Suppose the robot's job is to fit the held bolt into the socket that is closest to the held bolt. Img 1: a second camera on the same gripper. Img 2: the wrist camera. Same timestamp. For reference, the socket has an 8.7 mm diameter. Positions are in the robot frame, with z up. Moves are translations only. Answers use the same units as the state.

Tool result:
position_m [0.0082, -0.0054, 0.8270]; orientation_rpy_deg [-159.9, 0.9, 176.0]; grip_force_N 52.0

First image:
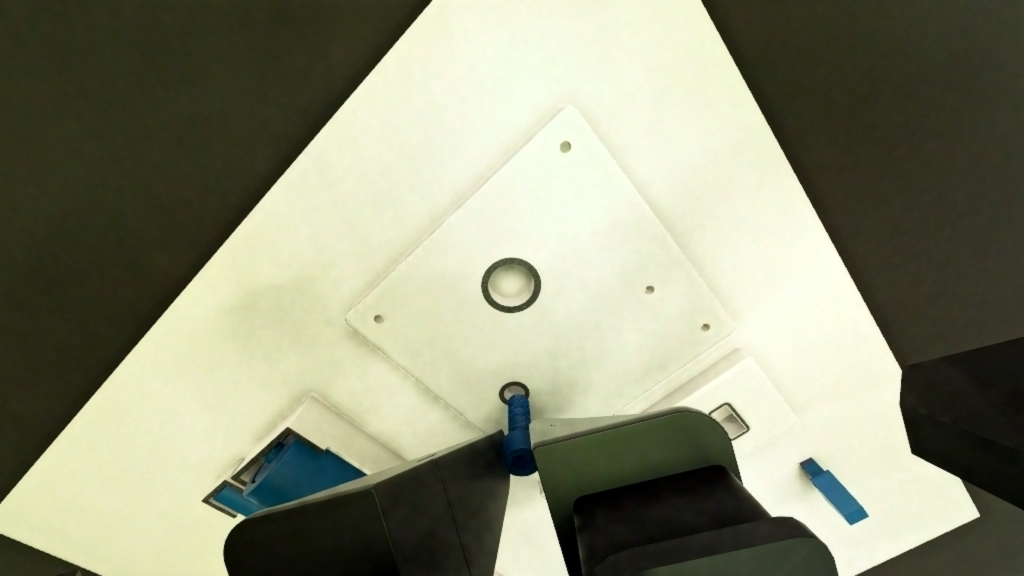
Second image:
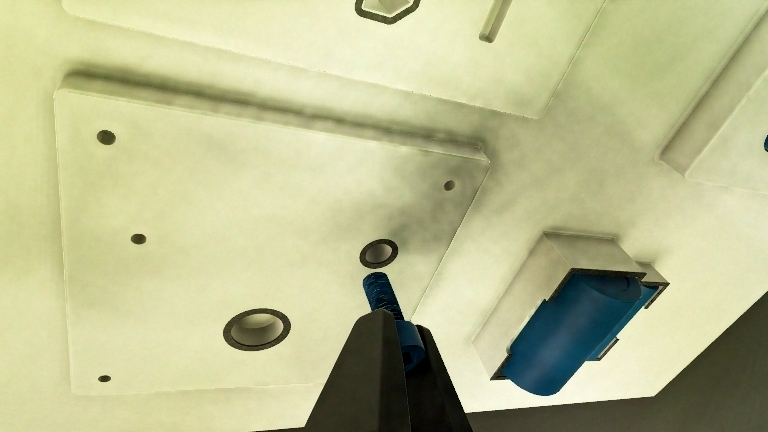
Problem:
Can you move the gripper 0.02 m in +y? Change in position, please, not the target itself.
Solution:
[0.0000, 0.0200, 0.0000]
